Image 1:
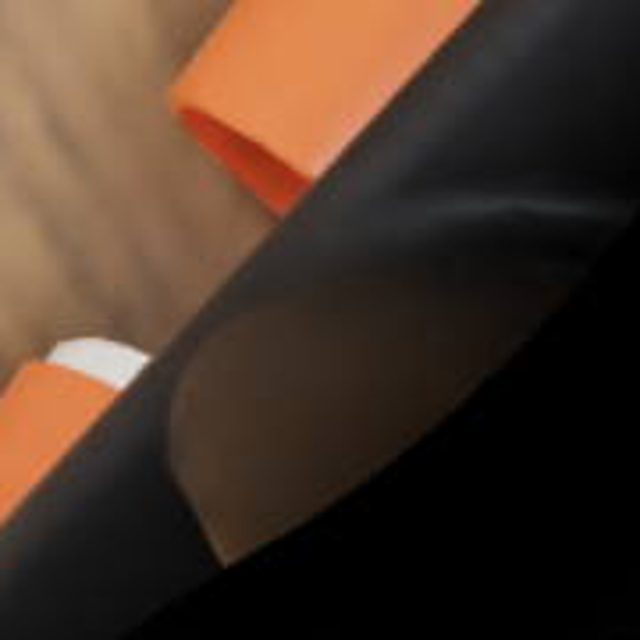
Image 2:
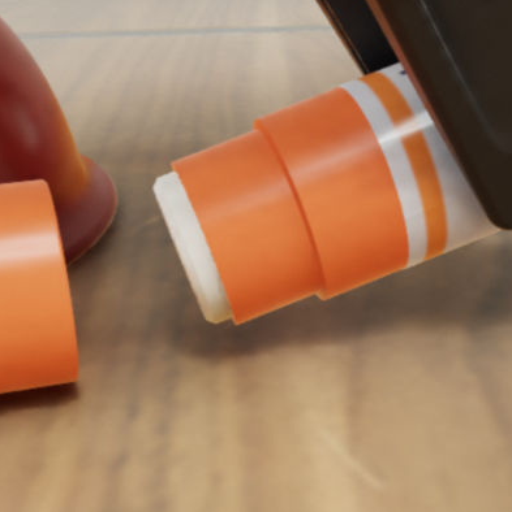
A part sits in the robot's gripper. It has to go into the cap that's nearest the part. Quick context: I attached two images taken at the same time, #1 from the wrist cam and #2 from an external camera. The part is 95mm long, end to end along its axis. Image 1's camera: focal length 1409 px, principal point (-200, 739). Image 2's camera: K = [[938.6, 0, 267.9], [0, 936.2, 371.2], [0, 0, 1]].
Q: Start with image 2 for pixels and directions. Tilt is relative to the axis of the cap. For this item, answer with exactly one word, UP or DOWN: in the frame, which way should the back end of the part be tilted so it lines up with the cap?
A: DOWN
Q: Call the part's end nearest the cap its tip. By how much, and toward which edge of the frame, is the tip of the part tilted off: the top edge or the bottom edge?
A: 14° toward the bottom edge
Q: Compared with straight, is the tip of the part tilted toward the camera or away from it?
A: The tip is tilted 10° away from the camera.
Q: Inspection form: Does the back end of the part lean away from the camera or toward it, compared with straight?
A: The back end leans 10° toward the camera.
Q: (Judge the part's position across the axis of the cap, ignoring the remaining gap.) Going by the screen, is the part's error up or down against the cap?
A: The error is up on the screen.
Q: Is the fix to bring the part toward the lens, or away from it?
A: Toward the lens, 1 mm.
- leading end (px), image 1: (178, 414)
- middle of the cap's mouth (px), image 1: (310, 211)
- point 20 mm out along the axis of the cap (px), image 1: (124, 441)
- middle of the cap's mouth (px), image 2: (60, 281)
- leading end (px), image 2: (179, 254)
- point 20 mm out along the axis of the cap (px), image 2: (211, 261)
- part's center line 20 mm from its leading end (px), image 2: (317, 200)
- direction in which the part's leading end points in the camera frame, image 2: [-0.93, 0.37, -0.06]
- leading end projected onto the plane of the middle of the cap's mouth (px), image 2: (58, 270)
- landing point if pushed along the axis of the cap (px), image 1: (331, 227)
